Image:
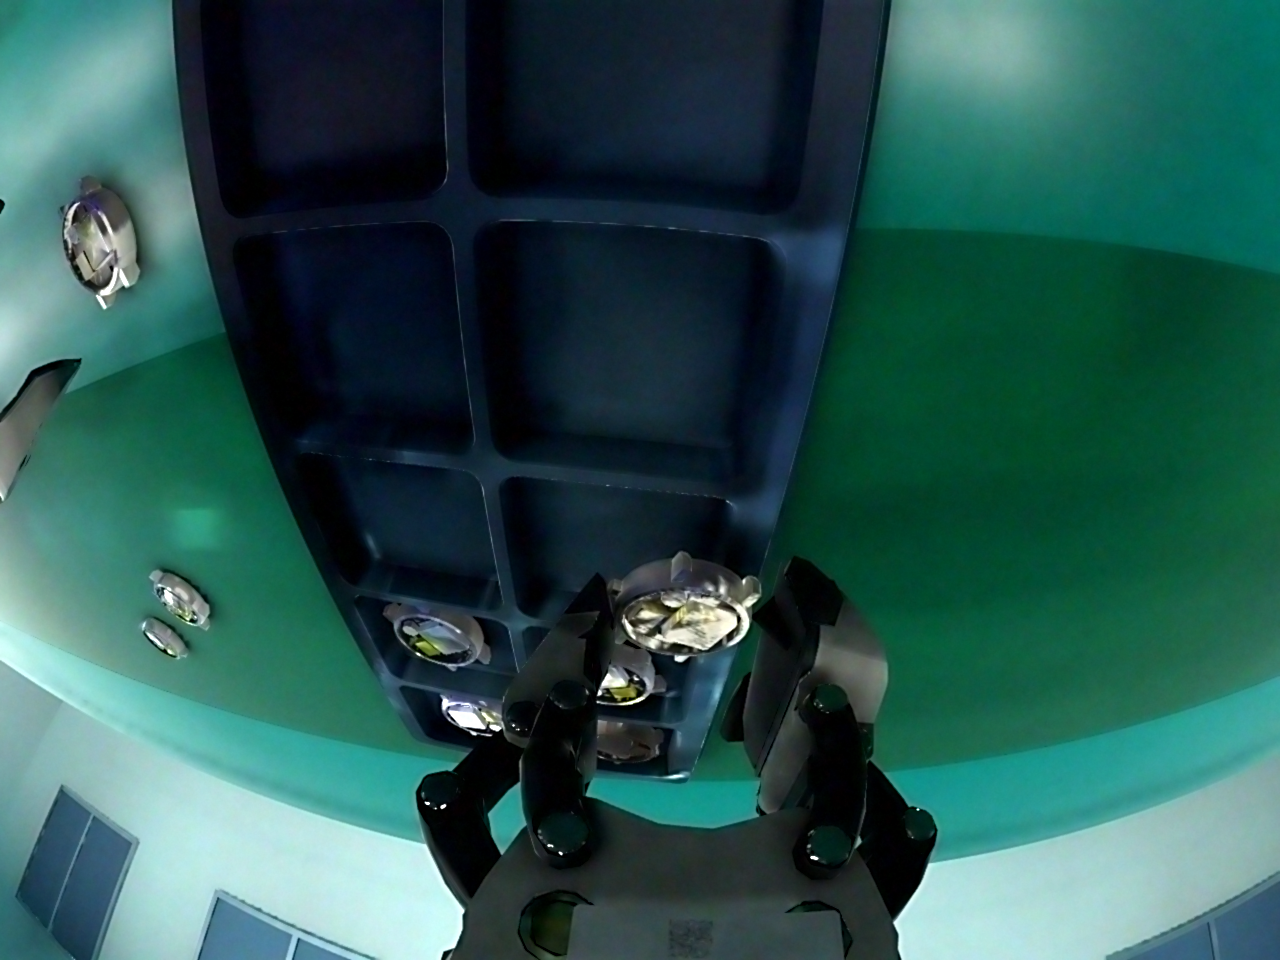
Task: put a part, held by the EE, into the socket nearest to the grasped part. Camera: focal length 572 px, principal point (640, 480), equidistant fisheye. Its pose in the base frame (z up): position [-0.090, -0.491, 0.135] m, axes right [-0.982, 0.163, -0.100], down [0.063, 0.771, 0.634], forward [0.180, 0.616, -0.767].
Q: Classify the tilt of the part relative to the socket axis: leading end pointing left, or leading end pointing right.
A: Left
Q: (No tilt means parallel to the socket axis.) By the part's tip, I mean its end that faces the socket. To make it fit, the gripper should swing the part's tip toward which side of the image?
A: Right
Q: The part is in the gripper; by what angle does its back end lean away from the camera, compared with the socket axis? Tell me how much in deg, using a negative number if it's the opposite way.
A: 5
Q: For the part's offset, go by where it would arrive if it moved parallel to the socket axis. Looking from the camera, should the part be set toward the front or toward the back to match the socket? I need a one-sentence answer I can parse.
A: It should be set toward the back.
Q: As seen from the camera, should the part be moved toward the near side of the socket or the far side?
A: far
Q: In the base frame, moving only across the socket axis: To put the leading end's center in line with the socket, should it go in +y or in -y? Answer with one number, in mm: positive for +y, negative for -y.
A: -1.7
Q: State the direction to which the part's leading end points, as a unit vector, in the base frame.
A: [0.01, -0.09, -1.00]
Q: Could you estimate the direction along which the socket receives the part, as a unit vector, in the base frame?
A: [0.00, 0.00, -1.00]
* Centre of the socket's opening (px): (613, 567)
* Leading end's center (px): (683, 595)
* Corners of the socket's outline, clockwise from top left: (497, 474), (738, 500), (706, 638), (519, 615)
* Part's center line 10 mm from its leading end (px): (682, 625)
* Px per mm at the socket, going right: 3.4
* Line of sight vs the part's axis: 56°
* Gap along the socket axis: 9.8 mm
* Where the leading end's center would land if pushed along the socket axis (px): (685, 568)
